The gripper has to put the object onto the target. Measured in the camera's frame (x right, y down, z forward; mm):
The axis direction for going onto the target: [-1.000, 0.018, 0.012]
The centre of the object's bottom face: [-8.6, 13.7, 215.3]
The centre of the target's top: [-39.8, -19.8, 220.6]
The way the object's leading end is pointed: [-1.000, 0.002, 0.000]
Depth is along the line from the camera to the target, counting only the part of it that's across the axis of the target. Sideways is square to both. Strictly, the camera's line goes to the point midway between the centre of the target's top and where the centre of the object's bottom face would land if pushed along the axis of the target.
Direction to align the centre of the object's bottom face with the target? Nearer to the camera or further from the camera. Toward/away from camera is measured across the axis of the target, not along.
further
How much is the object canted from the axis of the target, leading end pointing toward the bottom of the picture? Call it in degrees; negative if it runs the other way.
-1
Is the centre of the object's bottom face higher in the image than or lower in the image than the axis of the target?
lower
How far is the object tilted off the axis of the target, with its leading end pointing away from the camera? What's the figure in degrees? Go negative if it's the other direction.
-1
